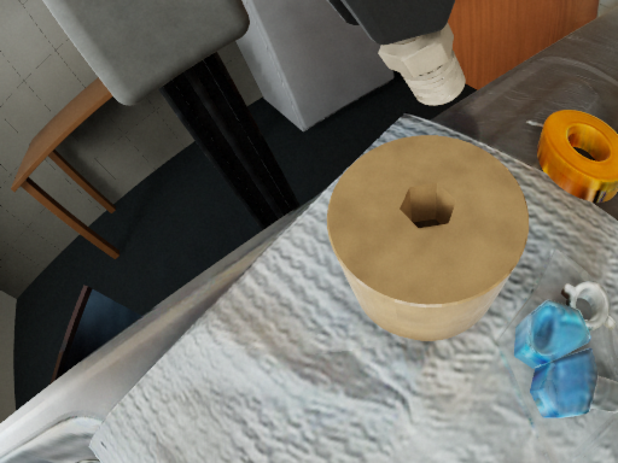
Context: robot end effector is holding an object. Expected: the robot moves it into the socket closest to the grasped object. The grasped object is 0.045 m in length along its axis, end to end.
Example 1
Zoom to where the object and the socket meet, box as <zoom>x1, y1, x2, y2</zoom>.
<zoom>320, 0, 600, 280</zoom>
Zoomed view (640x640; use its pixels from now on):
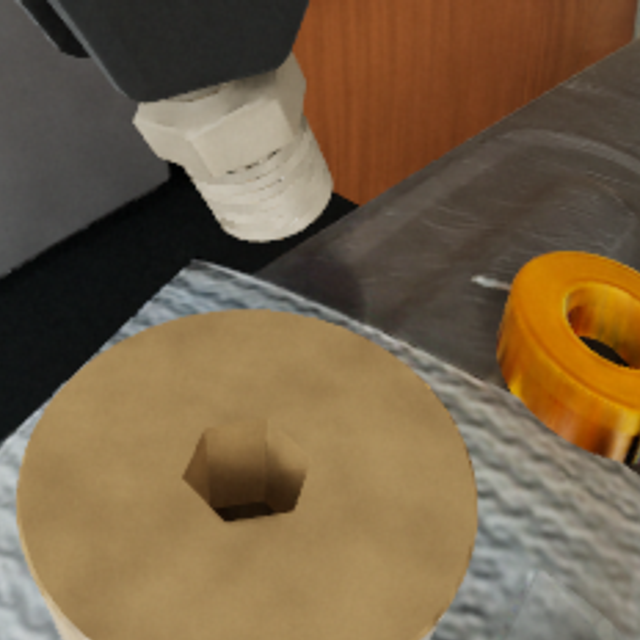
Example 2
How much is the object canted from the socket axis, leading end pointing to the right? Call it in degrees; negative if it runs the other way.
19
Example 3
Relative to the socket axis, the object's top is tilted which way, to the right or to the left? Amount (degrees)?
19° left
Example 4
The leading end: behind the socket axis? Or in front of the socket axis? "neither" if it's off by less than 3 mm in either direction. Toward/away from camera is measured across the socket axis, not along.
Behind
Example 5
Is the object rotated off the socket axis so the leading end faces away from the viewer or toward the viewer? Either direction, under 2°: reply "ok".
Away
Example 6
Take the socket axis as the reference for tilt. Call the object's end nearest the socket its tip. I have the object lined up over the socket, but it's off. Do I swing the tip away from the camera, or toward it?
Toward the camera.
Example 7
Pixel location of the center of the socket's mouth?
x=247, y=467
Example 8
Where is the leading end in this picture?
x=274, y=197
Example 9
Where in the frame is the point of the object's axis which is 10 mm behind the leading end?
x=238, y=129
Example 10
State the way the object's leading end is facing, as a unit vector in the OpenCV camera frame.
[0.62, 0.35, 0.71]
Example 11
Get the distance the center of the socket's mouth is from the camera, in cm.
9.6 cm
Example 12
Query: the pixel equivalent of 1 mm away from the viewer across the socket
6.2
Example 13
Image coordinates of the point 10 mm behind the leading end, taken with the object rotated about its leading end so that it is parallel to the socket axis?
x=269, y=114
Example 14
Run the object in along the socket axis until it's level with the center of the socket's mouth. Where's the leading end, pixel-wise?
x=275, y=406
